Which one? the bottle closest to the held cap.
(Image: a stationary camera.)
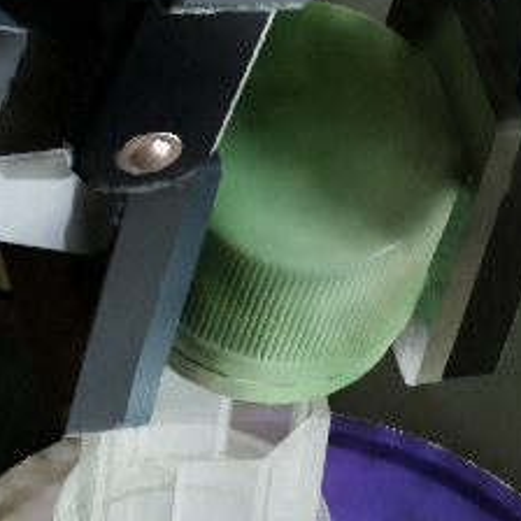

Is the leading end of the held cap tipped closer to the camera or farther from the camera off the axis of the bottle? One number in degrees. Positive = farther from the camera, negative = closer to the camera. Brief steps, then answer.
If it were straight, the held cap would be seen about 44° from end-on
It's seen about 32° from end-on
Its back end leans 44 - 32 = 12° closer to the camera, so its leading end points farther from the camera
=> 12

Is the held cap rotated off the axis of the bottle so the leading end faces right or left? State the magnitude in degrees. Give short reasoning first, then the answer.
Leading end at [258, 270]
20 mm back along its center line: [305, 145]
If it were straight, that would be at [279, 97]
The difference has a component of 30.9 px right
At about 12.67 px/mm, that's 30.9 / 12.67 = 2.4 mm
Its back end leans asin(2.4 / 20) = 7° that way, so its leading end points left
=> 7° left

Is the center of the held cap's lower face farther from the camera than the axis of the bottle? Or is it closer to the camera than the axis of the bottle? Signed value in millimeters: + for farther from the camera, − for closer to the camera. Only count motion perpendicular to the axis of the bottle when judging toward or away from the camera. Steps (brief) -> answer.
Leading end at [258, 270], bottle at [209, 386]
Gap along the axis ≈ 12.9 mm
Pushed straight on, it lands at [244, 377]
Its miss has a component of 13.9 px farther from the camera
Scale that way ≈ 8.85 px/mm
Offset = 13.9 / 8.85 = 1.6 mm
=> 1.6
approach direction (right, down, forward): [-0.10, 0.64, 0.76]
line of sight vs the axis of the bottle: 42°
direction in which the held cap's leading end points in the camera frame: [-0.21, 0.44, 0.87]
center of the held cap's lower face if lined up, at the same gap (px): [222, 280]
